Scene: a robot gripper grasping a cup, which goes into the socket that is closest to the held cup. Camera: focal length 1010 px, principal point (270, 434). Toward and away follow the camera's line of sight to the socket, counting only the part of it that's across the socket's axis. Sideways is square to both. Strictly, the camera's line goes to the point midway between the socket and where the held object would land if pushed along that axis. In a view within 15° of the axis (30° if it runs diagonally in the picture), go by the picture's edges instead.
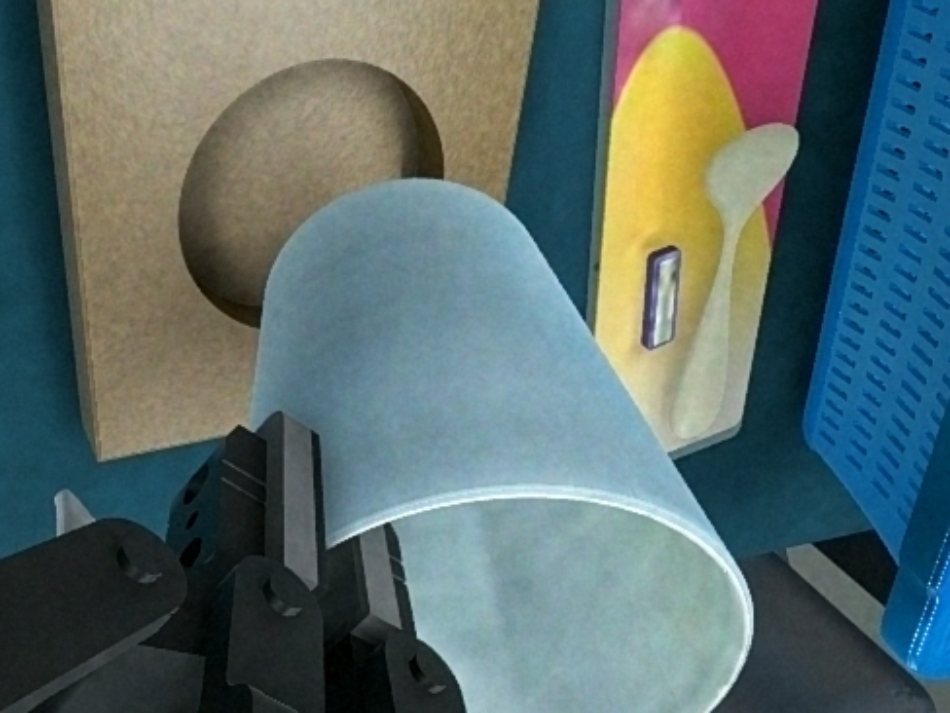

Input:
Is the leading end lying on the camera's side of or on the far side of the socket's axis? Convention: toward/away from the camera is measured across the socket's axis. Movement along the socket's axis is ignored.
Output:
far side

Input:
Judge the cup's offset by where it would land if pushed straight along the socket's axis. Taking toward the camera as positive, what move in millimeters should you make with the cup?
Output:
12 mm
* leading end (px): (401, 301)
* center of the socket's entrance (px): (316, 206)
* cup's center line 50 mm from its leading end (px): (433, 446)
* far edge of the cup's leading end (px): (472, 383)
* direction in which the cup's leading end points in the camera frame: [-0.02, -0.66, 0.76]

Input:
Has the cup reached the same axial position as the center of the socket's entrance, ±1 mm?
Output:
no
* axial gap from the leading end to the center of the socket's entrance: 34 mm
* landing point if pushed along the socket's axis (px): (340, 238)
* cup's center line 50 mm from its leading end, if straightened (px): (518, 422)
